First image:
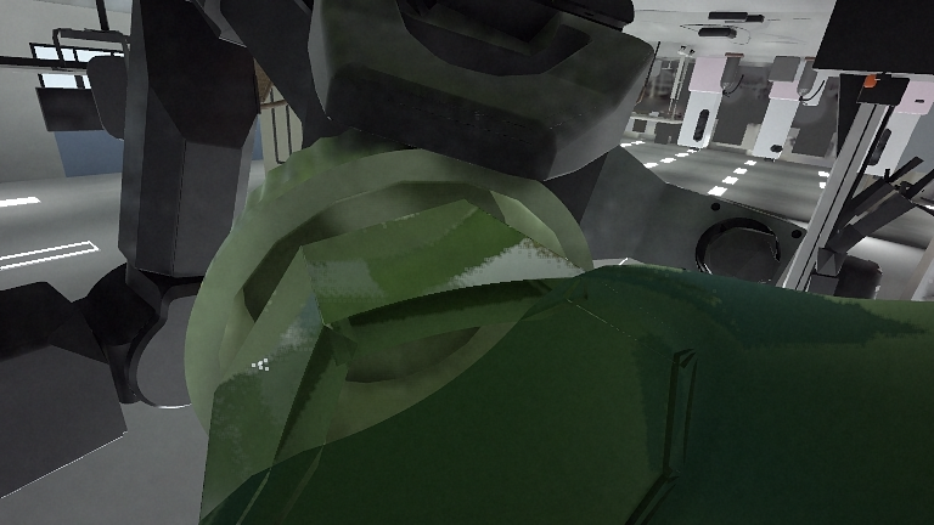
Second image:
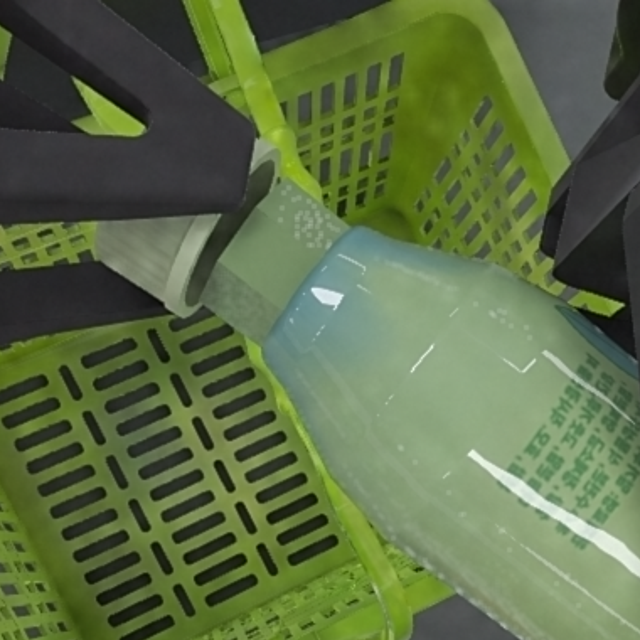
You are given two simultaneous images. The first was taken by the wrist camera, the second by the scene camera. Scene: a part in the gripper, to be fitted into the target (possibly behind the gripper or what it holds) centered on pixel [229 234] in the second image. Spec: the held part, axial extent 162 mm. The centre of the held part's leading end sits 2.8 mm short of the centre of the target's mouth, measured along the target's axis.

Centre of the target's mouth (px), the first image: (422, 353)
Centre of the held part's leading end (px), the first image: (424, 376)
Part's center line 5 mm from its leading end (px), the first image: (451, 421)
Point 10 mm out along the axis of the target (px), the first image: (464, 449)
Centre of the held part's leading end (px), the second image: (245, 241)
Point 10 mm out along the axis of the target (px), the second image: (282, 269)
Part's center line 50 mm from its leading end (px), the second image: (481, 427)
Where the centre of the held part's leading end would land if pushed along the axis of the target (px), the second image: (231, 231)
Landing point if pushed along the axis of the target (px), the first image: (415, 354)
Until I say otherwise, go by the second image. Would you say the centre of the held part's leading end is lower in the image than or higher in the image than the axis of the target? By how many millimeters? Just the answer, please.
Higher, 0.5 mm
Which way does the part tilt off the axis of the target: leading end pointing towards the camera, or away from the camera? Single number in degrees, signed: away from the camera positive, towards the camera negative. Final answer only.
-1
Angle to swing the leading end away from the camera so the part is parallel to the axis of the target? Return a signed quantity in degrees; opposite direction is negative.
+1
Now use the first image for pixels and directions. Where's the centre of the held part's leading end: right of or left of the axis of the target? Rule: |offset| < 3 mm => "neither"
neither
